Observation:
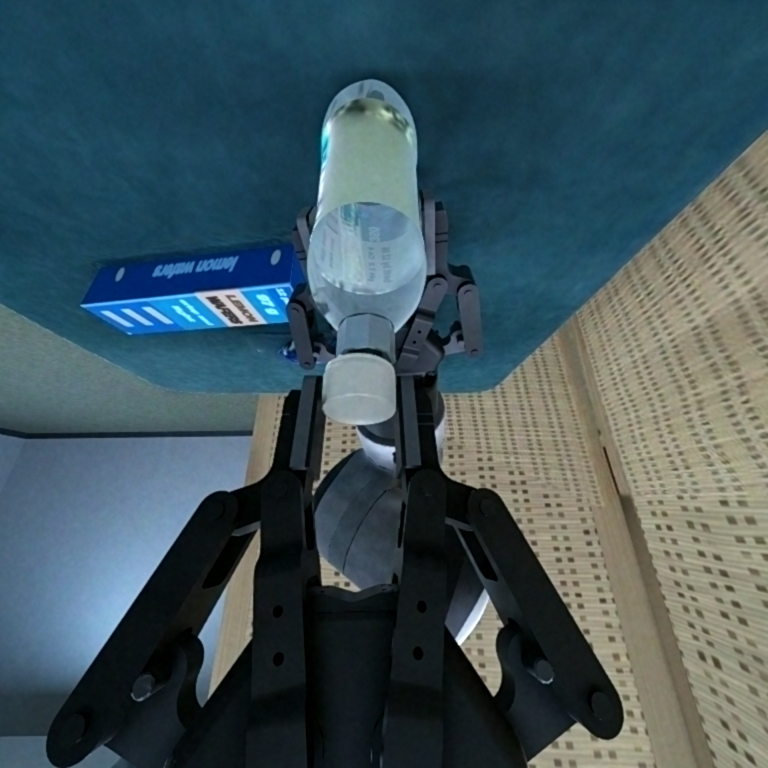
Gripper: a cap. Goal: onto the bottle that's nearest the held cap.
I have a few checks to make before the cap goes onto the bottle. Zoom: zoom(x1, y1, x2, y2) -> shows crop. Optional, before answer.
zoom(280, 300, 420, 440)
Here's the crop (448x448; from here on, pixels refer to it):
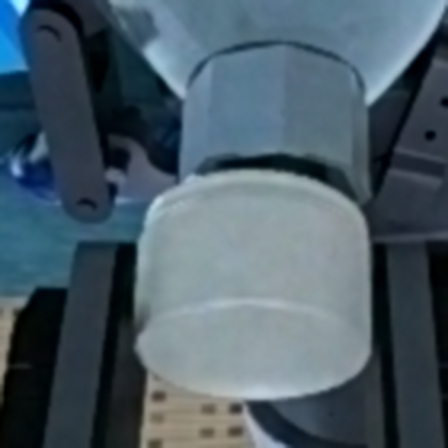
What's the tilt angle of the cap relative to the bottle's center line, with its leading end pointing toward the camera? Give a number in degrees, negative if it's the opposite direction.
-6
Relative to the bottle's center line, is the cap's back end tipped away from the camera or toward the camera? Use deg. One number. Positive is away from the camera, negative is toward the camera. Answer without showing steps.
-6
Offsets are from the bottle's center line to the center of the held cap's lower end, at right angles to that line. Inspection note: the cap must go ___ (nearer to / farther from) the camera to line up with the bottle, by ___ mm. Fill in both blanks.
Nearer to, 3.6 mm
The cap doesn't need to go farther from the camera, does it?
No, it doesn't.
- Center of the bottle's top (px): (275, 194)
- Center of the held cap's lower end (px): (257, 231)
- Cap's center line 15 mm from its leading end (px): (253, 331)
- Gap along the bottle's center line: 3.8 mm
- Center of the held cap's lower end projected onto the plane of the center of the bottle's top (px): (257, 206)
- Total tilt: 6 degrees
